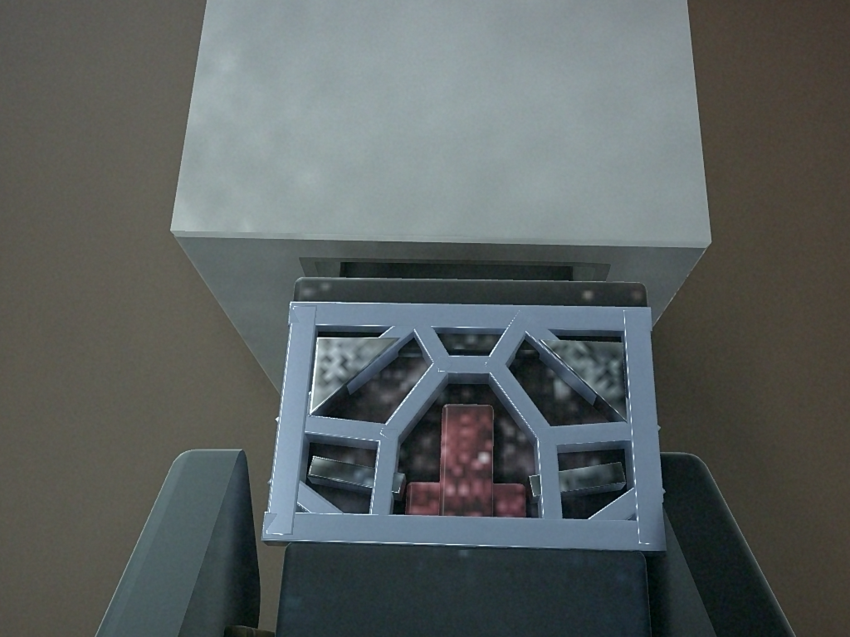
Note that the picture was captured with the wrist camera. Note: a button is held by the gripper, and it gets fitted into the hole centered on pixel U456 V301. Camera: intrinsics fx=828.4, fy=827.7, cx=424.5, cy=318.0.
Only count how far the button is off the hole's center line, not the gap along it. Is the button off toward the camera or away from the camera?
toward the camera

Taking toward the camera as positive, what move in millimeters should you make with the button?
-23.1 mm

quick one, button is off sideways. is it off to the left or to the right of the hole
to the right

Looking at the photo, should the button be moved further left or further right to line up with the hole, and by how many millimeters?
Further left, 1.5 mm
